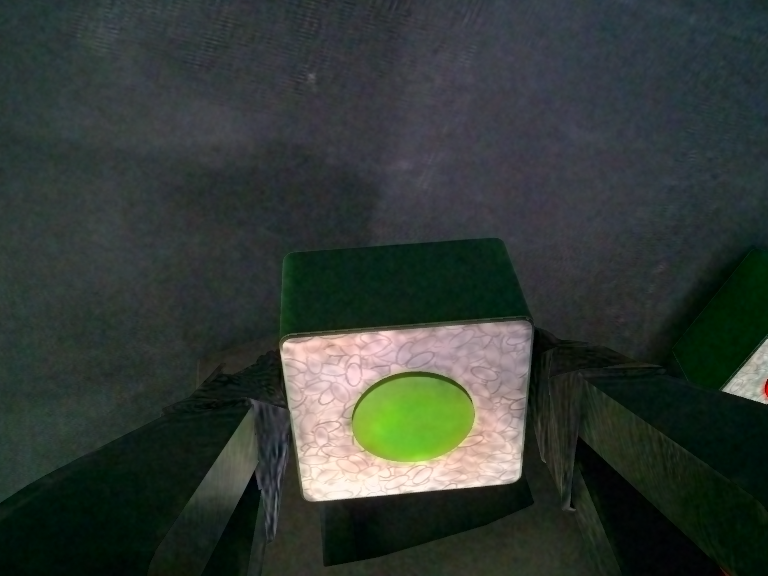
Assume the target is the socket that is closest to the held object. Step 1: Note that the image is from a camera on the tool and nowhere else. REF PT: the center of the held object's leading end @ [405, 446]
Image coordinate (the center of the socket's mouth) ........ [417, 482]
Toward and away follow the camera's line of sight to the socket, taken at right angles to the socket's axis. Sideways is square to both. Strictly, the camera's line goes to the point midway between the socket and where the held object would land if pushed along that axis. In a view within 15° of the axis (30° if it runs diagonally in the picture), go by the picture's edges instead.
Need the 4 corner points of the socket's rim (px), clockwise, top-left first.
[314, 459], [502, 400], [536, 510], [324, 573]

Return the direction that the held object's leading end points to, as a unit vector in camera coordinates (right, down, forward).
[0.04, 0.79, 0.61]

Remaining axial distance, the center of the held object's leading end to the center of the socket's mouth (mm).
13.8 mm

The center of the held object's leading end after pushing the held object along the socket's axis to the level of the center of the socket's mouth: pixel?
[427, 487]

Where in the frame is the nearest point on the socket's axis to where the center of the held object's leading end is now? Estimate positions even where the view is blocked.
[395, 441]

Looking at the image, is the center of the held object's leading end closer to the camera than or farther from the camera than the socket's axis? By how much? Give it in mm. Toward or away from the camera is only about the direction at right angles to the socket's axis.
2.1 mm closer

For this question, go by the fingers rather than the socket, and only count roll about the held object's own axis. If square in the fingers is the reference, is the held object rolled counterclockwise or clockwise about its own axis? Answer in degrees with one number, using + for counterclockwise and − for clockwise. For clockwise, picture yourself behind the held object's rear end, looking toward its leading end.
1

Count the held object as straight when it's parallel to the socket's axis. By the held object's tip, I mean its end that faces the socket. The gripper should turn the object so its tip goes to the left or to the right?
So the tip goes to the right.

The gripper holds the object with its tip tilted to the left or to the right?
The tip is tilted to the left.

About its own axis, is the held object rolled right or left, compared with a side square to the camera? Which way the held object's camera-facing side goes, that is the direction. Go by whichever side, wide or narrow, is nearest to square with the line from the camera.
right

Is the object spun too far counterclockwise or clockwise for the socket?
Clockwise

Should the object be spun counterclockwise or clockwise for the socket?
Counterclockwise

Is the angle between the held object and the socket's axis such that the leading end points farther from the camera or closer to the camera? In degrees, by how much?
0 degrees
